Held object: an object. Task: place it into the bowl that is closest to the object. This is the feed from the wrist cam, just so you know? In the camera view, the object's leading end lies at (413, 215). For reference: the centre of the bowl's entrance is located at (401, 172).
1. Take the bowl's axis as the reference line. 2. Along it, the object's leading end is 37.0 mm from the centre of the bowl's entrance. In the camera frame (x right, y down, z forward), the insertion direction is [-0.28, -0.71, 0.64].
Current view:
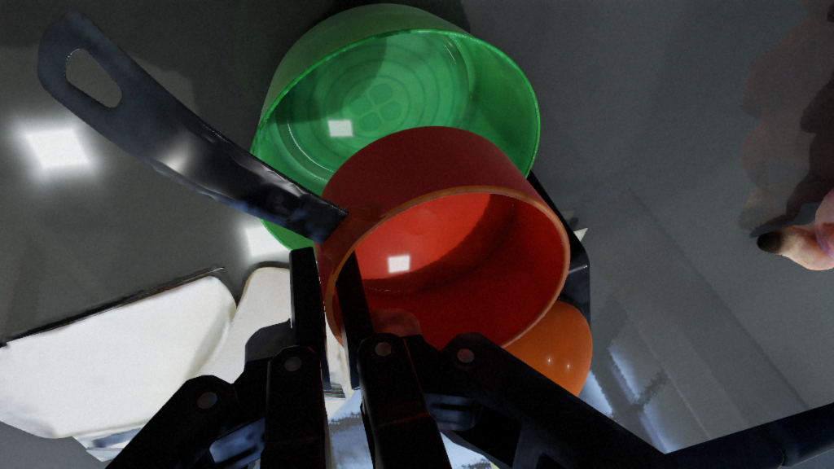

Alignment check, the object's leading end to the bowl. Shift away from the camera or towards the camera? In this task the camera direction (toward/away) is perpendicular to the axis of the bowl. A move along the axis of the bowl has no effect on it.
Away

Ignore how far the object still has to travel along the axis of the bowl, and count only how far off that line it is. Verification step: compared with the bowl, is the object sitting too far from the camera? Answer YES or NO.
NO

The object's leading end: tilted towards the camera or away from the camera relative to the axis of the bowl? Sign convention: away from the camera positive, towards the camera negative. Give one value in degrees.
+7

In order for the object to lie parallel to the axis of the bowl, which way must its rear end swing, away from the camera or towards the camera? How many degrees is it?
7° away

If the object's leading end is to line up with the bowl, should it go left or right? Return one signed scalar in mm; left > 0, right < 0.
-2

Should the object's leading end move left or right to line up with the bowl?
Right
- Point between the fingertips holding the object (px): (325, 268)
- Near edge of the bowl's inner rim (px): (351, 46)
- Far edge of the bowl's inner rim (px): (434, 254)
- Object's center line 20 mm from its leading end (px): (430, 254)
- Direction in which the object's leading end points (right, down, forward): [-0.26, -0.63, 0.73]
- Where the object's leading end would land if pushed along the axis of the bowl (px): (386, 148)
